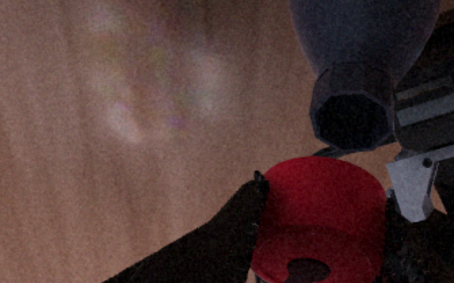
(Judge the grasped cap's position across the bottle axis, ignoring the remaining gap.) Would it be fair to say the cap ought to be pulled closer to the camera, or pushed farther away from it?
pushed
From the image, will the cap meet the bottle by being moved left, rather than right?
No
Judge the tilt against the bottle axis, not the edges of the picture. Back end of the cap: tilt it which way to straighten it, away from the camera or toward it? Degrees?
Toward the camera, 6°
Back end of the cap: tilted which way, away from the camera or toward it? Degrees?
Away from the camera, 6°
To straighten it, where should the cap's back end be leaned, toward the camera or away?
It should be leaned toward the camera.
